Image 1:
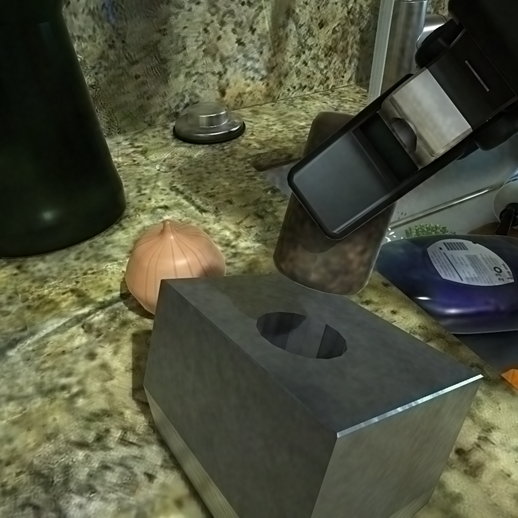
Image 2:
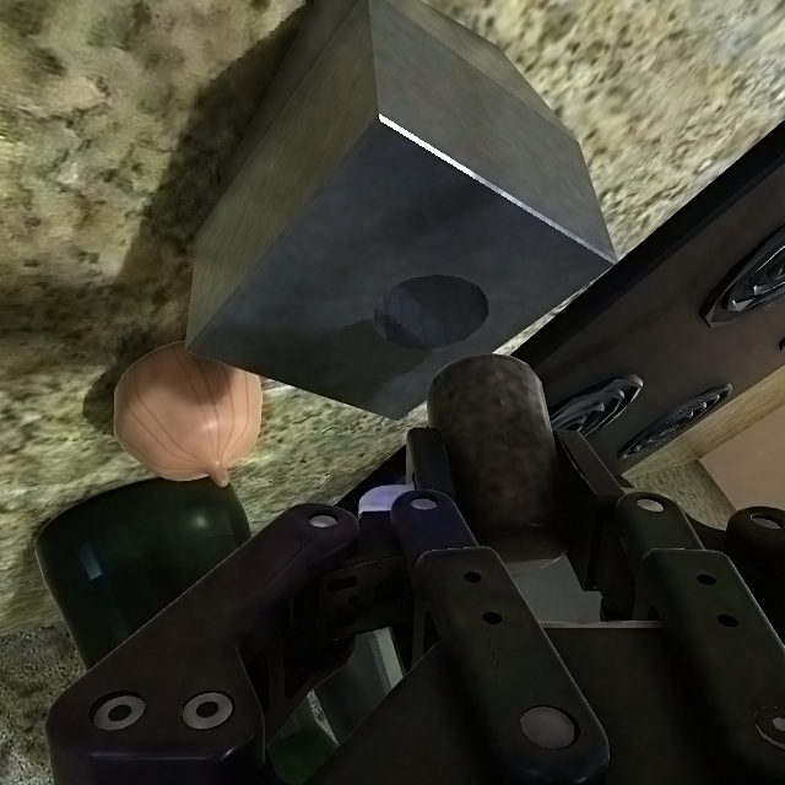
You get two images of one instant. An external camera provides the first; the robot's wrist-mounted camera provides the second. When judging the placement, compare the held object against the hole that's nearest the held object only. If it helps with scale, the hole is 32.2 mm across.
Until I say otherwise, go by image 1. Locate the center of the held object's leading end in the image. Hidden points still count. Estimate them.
[315, 279]
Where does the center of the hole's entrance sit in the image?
[301, 333]
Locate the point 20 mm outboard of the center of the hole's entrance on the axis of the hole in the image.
[316, 280]
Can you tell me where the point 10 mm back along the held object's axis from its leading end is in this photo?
[325, 249]
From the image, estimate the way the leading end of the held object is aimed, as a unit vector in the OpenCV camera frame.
[-0.26, 0.93, 0.27]
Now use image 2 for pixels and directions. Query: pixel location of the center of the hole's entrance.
[430, 314]
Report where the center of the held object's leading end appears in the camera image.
[481, 382]
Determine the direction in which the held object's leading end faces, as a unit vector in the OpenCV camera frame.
[-0.04, -0.82, 0.57]
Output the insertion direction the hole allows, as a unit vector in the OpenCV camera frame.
[-0.07, -0.84, 0.54]
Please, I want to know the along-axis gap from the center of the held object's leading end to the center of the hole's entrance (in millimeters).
23.5 mm
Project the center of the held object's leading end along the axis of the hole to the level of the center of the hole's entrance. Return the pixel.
[470, 311]
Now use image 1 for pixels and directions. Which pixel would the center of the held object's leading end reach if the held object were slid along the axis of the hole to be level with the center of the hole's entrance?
[297, 346]
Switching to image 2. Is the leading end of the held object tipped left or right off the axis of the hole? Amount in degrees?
Right, 1.2°
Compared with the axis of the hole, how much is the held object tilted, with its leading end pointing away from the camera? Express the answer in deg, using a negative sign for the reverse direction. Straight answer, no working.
2.4
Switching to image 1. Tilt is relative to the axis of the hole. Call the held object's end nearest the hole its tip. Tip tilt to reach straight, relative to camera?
1.5° away from the camera.
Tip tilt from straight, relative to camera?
1.5° toward the camera.
